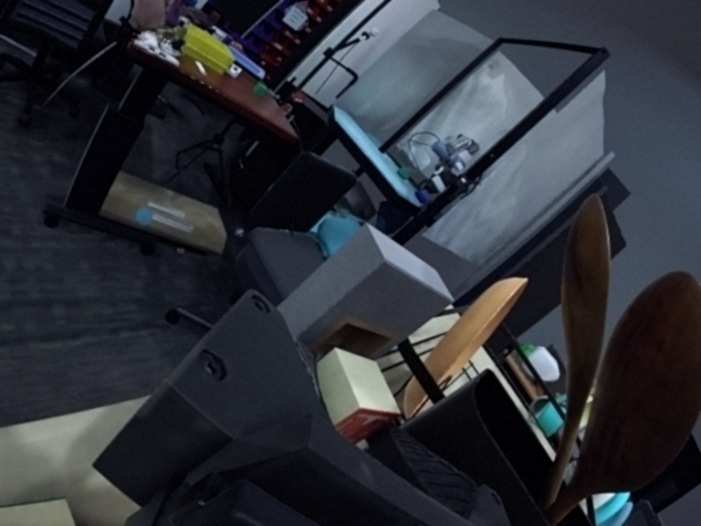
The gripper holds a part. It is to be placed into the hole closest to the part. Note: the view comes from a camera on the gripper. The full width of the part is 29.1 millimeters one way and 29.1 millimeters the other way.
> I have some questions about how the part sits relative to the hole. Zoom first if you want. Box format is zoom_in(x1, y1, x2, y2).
zoom_in(220, 250, 440, 470)
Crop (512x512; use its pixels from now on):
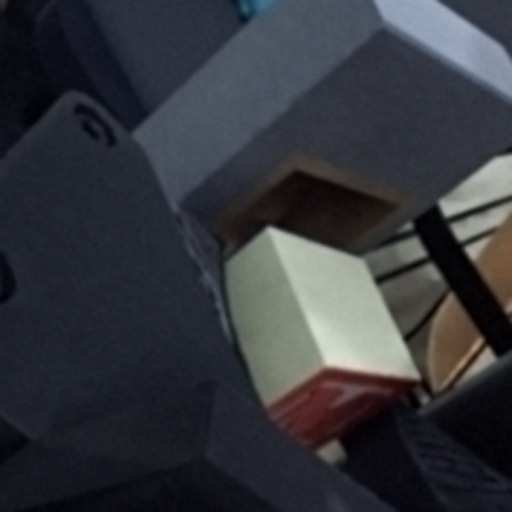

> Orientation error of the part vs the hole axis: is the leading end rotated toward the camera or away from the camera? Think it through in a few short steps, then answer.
If it were straight, the part would be seen about 64° from end-on
It's seen about 61° from end-on
Its tail end leans 64 - 61 = 3° toward the camera, so its leading end points away from the camera
Answer: Away

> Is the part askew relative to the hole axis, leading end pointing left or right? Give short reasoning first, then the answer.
Leading end at (264, 283)
30 mm back along its center line: (319, 417)
If it were straight, that would be at (309, 423)
The difference has a component of 11.7 px right
At about 5.64 px/mm, that's 11.7 / 5.64 = 2.1 mm
Its tail end leans asin(2.1 / 30) = 4° that way, so its leading end points left
Answer: Left

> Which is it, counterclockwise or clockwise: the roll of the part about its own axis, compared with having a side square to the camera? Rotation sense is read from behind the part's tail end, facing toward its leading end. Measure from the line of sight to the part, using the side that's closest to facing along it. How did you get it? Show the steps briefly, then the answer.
Across its leading end, its midline runs from (214, 321) to (317, 240)
Square to the camera, that would run from (194, 309) to (333, 255)
So it's rolled about 33° counterclockwise
Answer: Counterclockwise
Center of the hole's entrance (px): (294, 233)
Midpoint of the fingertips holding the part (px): (319, 309)
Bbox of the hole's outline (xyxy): [180, 168, 402, 285]
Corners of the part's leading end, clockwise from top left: (161, 309), (266, 222), (361, 255), (261, 332)
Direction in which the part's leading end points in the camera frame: [-0.35, -0.63, 0.69]
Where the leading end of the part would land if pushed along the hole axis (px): (252, 246)
